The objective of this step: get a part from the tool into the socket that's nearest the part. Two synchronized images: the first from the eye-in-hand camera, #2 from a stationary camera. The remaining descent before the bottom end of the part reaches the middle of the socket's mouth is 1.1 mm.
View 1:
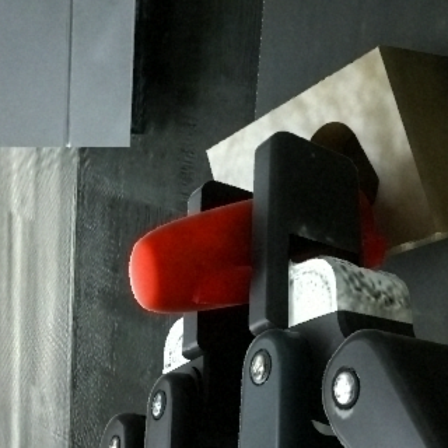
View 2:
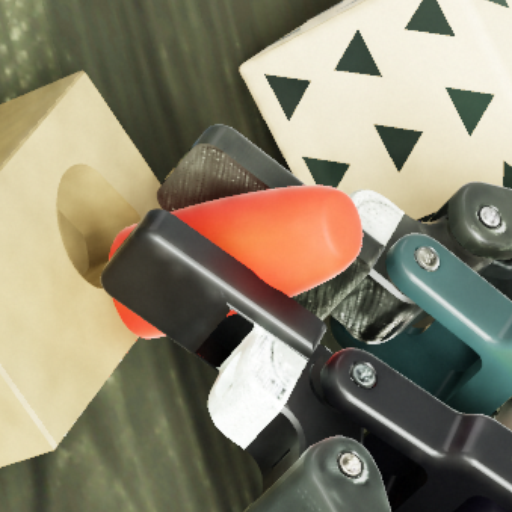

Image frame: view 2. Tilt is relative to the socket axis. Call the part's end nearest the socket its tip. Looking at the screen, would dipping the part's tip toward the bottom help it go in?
Yes

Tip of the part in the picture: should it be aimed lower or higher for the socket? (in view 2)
lower
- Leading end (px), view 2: [146, 283]

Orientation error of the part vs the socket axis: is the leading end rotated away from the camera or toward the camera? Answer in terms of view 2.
Away

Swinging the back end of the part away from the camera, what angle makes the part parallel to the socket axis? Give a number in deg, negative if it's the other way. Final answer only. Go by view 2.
+5
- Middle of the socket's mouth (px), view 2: [99, 226]
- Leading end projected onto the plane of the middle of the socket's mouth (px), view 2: [142, 284]
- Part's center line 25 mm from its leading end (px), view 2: [243, 255]
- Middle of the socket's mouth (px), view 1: [336, 175]
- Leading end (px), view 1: [353, 232]
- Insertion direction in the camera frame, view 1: [0.66, -0.07, 0.75]
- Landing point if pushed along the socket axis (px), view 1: [356, 232]
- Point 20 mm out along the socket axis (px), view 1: [273, 179]
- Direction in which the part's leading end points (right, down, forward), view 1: [0.72, -0.11, 0.69]

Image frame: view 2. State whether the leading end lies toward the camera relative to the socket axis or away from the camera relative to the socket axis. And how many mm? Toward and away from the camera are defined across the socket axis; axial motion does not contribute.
5.9 mm away

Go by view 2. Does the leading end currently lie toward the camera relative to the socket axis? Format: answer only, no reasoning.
No

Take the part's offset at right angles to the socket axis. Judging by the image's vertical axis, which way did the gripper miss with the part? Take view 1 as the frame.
Down
